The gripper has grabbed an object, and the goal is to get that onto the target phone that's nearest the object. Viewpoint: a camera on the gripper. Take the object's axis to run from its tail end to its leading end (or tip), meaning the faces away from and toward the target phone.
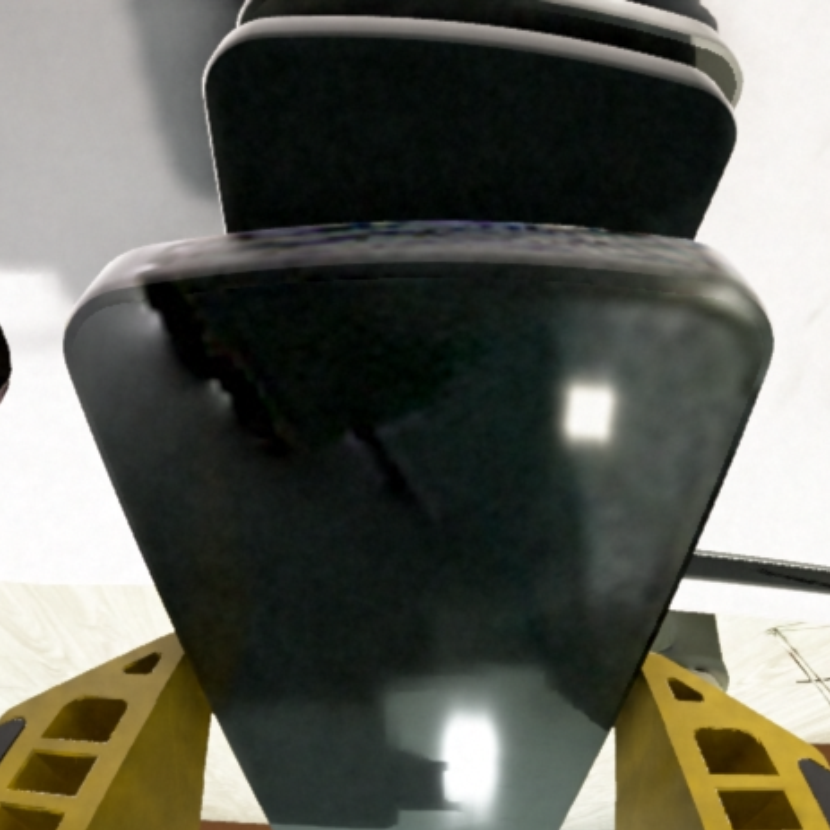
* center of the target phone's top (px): (435, 419)
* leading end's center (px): (414, 645)
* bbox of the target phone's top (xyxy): [192, 46, 760, 592]
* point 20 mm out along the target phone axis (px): (436, 500)
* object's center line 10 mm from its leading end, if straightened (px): (413, 699)
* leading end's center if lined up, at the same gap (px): (436, 636)
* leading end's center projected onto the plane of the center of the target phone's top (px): (417, 431)
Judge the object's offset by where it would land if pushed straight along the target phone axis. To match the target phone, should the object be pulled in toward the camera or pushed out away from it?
Pulled in
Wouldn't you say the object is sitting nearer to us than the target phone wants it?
No
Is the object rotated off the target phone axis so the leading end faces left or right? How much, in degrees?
right, 1 deg
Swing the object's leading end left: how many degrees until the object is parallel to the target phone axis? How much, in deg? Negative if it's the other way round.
1
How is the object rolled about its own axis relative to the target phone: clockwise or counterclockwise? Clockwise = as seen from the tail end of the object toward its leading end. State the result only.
counterclockwise
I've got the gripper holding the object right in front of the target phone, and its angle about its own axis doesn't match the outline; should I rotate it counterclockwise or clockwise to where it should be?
Rotate it 4° clockwise.
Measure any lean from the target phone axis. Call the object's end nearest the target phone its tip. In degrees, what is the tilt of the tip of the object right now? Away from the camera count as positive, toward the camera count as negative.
+14°
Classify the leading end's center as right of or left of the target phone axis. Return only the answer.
left
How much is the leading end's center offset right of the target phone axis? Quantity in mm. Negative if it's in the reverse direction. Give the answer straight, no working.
-3.7
